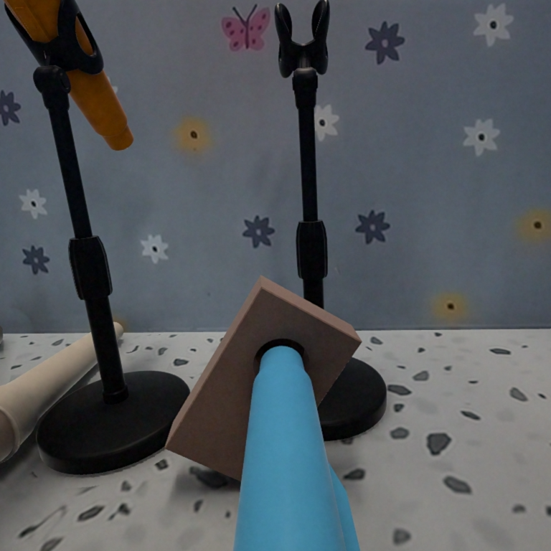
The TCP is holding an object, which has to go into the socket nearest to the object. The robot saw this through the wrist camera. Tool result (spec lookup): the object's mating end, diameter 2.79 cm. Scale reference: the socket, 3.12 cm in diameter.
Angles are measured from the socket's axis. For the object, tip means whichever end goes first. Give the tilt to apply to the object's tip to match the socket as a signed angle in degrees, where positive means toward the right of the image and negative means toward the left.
-4°
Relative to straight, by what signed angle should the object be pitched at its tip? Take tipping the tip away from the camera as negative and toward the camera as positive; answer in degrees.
-5°
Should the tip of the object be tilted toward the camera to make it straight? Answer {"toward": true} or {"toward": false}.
{"toward": false}
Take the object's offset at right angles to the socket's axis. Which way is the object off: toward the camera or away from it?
Toward the camera, 2 mm.
